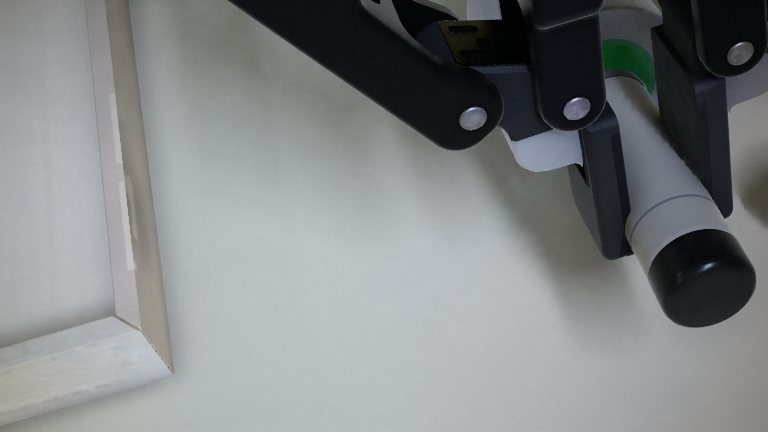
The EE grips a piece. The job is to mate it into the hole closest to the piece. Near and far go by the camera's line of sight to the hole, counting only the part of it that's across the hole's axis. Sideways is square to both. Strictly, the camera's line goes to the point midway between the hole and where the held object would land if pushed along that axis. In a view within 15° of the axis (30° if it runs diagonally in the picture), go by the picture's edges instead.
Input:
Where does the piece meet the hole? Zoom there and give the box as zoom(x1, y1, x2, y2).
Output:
zoom(408, 0, 768, 360)
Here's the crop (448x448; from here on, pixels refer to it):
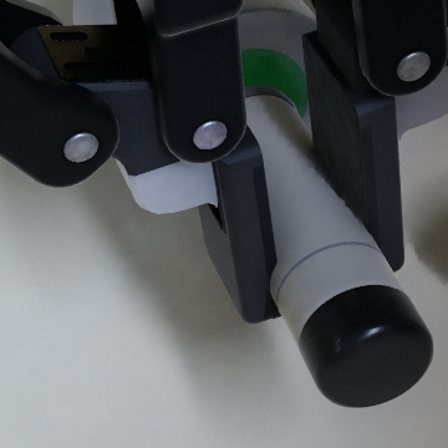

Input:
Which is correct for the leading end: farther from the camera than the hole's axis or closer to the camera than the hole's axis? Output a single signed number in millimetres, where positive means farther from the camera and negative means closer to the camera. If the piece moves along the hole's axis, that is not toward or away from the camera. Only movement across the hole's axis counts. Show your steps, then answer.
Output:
Leading end at [245, 126], hole at [243, 109]
Gap along the axis ≈ 5.9 mm
Pushed straight in, it lands at [233, 109]
Its miss has a component of 5.1 px closer to the camera
Scale that way ≈ 4.42 px/mm
Offset = 5.1 / 4.42 = 1.2 mm
Answer: -1.2

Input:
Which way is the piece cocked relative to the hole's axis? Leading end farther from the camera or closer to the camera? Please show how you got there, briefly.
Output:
Leading end at [245, 126]
50 mm back along its center line: [352, 323]
If it were straight, that would be at [361, 299]
The difference has a component of 16.1 px farther from the camera
At about 4.64 px/mm, that's 16.1 / 4.64 = 3.5 mm
Its rear end leans asin(3.5 / 50) = 4° that way, so its leading end points closer to the camera
Answer: Closer

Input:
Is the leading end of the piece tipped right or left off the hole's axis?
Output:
Right
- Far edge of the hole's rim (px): [269, 147]
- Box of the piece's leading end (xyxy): [194, 83, 295, 167]
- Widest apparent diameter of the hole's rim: 124 px
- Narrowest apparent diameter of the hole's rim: 95 px
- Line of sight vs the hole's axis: 38 degrees
